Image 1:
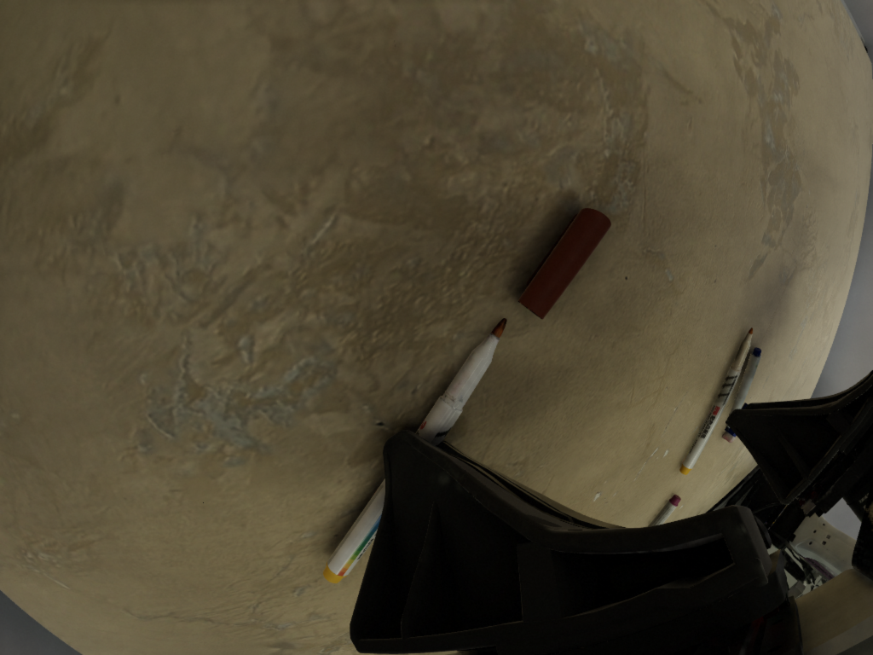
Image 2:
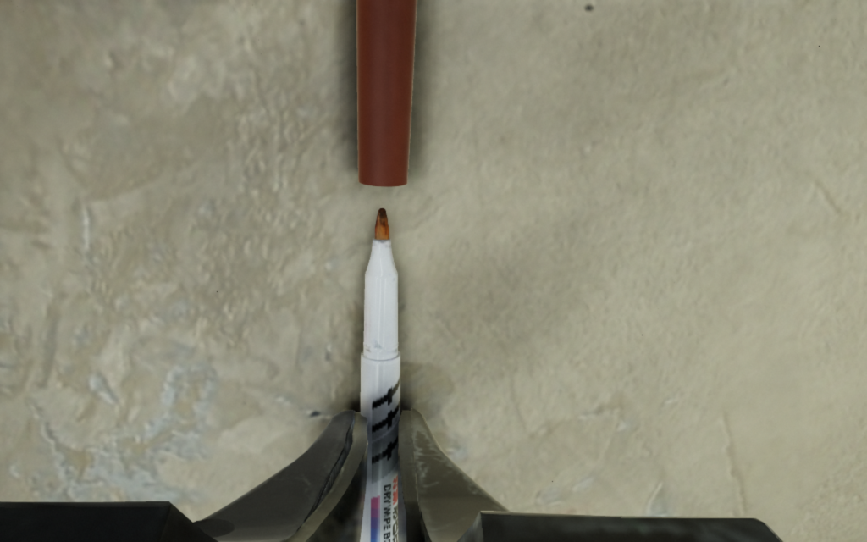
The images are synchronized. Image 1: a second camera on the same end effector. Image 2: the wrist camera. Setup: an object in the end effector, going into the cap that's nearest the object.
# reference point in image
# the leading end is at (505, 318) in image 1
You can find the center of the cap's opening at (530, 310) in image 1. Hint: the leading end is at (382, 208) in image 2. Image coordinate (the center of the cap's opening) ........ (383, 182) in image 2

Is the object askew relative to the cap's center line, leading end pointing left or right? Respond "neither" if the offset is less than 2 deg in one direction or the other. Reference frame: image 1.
left
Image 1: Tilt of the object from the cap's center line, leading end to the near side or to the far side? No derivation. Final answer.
far side
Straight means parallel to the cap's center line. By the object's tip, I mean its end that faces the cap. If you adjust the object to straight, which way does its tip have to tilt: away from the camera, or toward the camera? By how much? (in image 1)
Toward the camera, 4 degrees
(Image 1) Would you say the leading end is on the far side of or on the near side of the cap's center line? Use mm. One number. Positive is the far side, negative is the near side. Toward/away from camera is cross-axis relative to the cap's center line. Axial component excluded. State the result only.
5.3
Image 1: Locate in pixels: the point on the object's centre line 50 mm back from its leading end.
(431, 432)
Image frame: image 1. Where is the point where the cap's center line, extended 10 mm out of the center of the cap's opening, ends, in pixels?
(512, 333)
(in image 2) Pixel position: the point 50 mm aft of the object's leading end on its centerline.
(380, 403)
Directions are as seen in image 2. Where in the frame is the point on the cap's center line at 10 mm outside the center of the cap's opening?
(382, 226)
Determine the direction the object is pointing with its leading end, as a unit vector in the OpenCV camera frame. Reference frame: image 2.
[0.03, -0.97, -0.22]
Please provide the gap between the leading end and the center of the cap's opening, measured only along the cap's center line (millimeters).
7.5 mm
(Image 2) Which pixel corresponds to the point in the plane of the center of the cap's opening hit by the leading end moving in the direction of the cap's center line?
(382, 176)
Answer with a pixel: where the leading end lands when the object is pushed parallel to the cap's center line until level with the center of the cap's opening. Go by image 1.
(518, 301)
